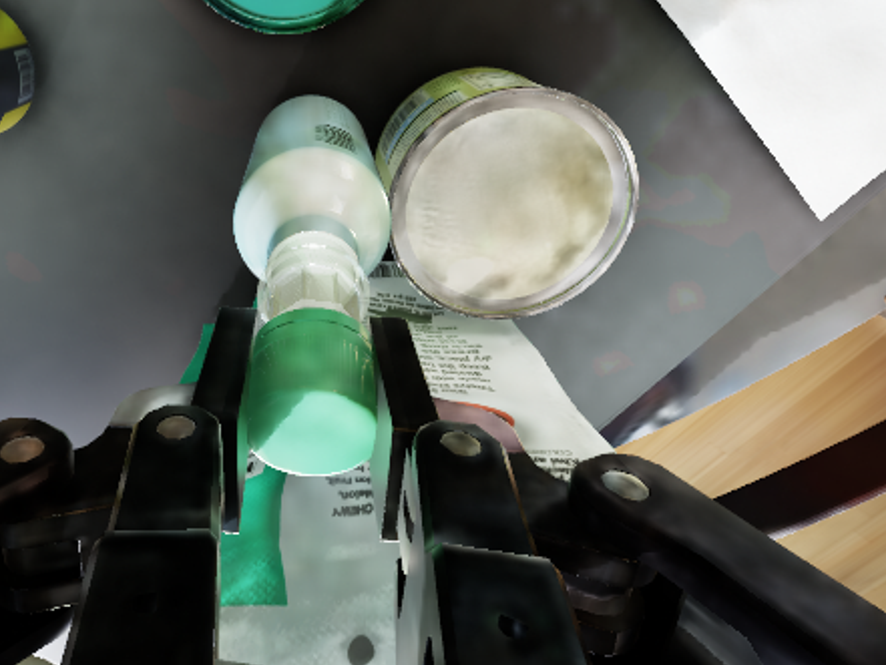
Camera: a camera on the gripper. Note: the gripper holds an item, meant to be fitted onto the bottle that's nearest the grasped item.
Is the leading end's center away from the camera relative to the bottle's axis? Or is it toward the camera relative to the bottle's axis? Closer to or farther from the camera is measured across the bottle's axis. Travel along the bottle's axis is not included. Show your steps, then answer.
Leading end at (314, 354), bottle at (314, 340)
Gap along the axis ≈ 7.7 mm
Pushed straight on, it lands at (313, 334)
Its miss has a component of 6.7 px toward the camera
Scale that way ≈ 4.16 px/mm
Offset = 6.7 / 4.16 = 1.6 mm
=> Toward

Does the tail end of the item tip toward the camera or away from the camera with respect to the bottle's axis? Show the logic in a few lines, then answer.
Leading end at (314, 354)
10 mm back along its center line: (313, 393)
If it were straight, that would be at (314, 384)
The difference has a component of 9.8 px away from the camera
At about 4.55 px/mm, that's 9.8 / 4.55 = 2.2 mm
Its tail end leans asin(2.2 / 10) = 13° that way, so its leading end points toward the camera
=> Away

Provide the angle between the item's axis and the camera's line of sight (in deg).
45

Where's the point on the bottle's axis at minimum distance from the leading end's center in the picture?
(314, 361)
